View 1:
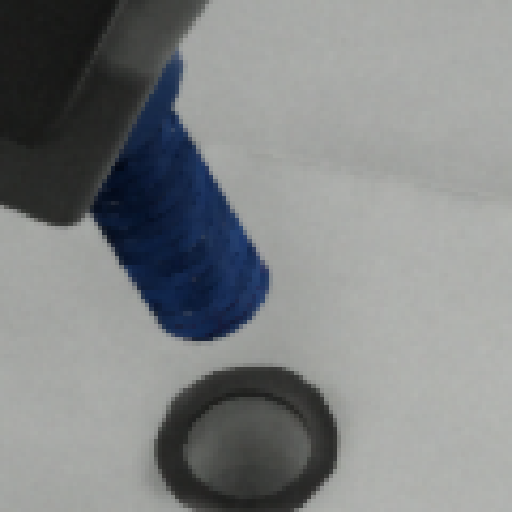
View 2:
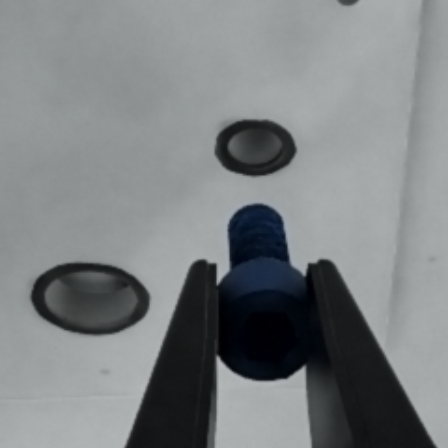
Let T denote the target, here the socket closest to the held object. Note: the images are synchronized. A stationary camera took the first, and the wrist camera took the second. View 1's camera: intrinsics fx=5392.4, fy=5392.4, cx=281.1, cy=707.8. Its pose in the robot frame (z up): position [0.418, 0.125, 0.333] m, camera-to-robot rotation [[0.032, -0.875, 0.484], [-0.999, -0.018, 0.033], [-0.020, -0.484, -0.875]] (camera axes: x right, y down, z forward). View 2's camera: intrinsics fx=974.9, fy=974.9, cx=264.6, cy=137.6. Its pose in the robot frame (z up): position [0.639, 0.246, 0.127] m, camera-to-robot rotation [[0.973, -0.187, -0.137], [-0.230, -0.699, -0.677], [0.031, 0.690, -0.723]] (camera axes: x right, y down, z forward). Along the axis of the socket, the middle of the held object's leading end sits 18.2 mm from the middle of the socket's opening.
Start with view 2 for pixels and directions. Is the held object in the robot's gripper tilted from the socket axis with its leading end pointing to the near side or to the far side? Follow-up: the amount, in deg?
23° to the far side
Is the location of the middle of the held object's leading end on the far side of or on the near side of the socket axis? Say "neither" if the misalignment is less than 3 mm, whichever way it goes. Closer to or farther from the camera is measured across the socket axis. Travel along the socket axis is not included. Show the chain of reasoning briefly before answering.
View 2: leading end at (255, 227), socket at (255, 148)
View 1: leading end at (213, 296), socket at (247, 443)
Let g be the gap along the axis, d the offset away from view 2's camera, and s the offset to the right in view 2
s ≈ -0.3 mm
In view 2 it looks 11.5 mm out along the axis: 0.7 g + 0.72 d = 11.5
In view 1 it looks -1.8 mm across the axis (right is positive): 0.96 d + 0.29 s = -1.8
Solving: g = 18.3 mm, d = -1.8 mm
Answer: neither
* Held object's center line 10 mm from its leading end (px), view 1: (151, 205)
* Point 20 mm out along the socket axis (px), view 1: (240, 284)
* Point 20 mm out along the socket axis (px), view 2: (258, 245)
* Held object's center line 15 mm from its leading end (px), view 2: (258, 278)
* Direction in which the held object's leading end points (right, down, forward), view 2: [-0.03, -0.35, 0.94]
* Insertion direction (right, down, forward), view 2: [-0.03, -0.69, 0.72]
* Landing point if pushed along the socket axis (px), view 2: (253, 140)
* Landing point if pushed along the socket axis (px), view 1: (222, 441)
